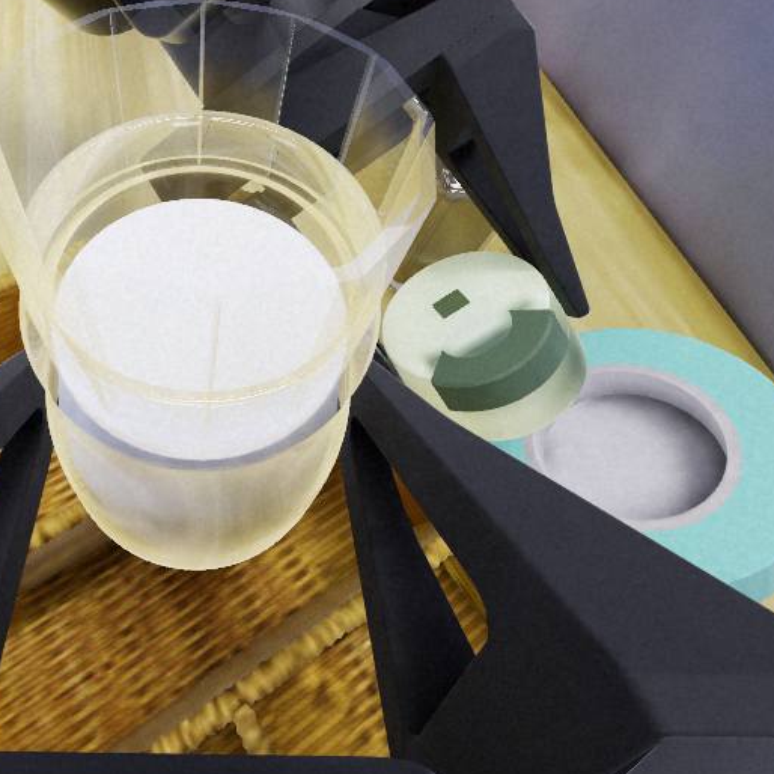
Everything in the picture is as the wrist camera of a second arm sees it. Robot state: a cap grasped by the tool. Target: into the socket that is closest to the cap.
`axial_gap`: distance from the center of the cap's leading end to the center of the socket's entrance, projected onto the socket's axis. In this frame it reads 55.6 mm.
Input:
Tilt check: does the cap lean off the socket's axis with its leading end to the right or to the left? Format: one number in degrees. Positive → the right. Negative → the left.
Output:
0

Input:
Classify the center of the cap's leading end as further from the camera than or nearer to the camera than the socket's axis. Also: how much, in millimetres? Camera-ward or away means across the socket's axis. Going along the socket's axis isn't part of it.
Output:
further, 6.7 mm

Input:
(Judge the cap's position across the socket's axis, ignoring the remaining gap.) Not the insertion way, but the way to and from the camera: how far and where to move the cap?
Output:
6.7 mm closer to the camera

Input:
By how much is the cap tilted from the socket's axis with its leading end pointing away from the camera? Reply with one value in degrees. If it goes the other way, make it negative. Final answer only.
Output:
-4

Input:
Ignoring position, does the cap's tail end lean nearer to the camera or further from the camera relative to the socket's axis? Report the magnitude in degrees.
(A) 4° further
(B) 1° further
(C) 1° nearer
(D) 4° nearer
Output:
A

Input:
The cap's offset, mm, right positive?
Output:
-24.0 mm

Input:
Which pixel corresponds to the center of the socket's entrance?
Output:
(620, 439)

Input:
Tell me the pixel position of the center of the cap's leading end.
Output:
(491, 367)

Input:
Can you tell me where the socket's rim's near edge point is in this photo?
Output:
(664, 518)

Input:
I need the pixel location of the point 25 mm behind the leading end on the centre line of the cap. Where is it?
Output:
(462, 319)

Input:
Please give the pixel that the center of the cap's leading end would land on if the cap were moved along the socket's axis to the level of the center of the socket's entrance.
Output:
(536, 441)
